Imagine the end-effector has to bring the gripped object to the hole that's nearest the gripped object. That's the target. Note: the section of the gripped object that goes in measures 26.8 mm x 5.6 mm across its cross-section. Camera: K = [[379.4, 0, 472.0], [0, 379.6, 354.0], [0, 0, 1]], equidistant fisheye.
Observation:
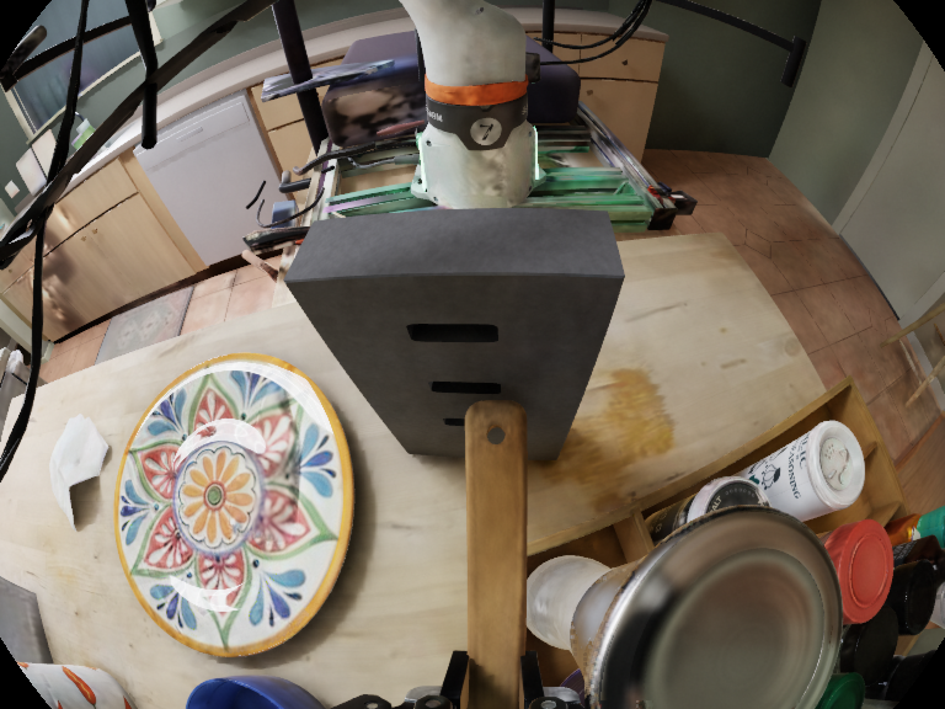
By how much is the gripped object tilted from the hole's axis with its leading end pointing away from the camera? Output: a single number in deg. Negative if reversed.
-8

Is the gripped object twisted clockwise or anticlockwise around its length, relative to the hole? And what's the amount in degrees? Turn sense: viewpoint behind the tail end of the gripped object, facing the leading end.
1 degree anticlockwise

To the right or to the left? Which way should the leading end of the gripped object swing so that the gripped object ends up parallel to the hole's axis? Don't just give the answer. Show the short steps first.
Leading end at (495, 402)
50 mm back along its center line: (496, 516)
If it were straight, that would be at (489, 515)
The difference has a component of 7.9 px to the right
At about 2.49 px/mm, that's 7.9 / 2.49 = 3.2 mm
Its tail end leans asin(3.2 / 50) = 4° that way, so its leading end points to the left
Final answer: Right

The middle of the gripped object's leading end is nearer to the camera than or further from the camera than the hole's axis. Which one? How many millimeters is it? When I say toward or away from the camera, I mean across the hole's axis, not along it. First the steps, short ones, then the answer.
Leading end at (495, 402), hole at (464, 387)
Gap along the axis ≈ 6.4 mm
Pushed straight in, it lands at (496, 389)
Its miss has a component of 1.2 px nearer to the camera
Scale that way ≈ 1.0 px/mm
Offset = 1.2 / 1.0 = 1.2 mm
Final answer: 1.2 mm nearer

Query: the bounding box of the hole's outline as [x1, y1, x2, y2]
[427, 381, 501, 394]

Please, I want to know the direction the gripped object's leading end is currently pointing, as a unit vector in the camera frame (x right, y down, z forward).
[0.01, -0.91, 0.41]

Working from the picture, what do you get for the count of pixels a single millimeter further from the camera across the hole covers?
1.0

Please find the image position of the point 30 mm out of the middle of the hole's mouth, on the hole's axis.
(458, 451)

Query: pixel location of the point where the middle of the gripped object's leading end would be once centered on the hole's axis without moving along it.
(463, 400)
